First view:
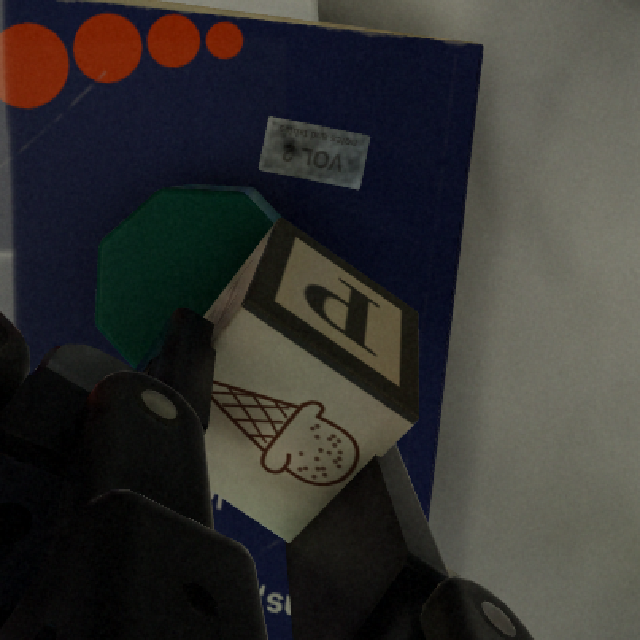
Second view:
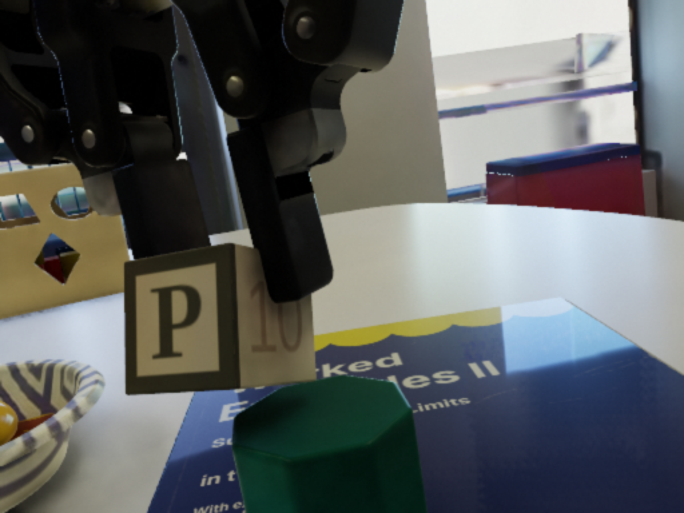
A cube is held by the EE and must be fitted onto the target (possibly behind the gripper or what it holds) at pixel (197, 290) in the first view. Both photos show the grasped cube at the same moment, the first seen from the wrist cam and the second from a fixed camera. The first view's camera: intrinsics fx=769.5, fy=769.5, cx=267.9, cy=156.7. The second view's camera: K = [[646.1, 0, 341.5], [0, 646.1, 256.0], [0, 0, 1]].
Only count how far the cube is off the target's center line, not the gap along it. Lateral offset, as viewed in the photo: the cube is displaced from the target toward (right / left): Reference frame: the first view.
Right
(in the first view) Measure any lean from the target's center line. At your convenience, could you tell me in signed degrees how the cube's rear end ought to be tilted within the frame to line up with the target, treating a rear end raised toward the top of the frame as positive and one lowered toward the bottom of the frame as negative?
+21°
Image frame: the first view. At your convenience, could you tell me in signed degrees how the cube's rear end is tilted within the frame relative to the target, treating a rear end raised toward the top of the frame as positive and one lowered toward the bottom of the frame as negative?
-21°
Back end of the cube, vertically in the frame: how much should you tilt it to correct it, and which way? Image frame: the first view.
21°, up
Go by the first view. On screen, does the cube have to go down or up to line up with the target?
Up
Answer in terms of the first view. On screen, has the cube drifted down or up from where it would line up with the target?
Down
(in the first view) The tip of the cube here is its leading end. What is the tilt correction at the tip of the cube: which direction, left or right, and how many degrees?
Left, 8°
